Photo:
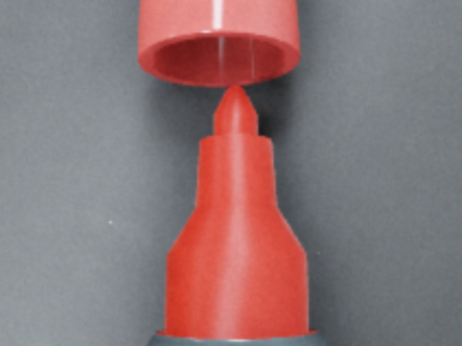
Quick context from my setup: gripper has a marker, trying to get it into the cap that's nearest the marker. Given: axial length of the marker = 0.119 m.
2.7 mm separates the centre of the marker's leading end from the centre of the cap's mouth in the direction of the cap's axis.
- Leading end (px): (235, 85)
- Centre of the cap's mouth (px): (219, 62)
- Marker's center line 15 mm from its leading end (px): (236, 224)
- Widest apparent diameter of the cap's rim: 138 px
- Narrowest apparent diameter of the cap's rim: 46 px
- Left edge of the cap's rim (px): (150, 64)
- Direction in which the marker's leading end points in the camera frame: [0.00, -0.93, 0.38]
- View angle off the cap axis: 70.3°
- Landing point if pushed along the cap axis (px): (234, 61)

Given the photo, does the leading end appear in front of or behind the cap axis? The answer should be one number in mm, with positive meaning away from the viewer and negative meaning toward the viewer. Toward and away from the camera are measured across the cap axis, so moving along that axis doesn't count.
0

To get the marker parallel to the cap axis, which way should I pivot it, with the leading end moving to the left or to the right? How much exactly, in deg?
0.8° left
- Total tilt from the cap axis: 0.8°
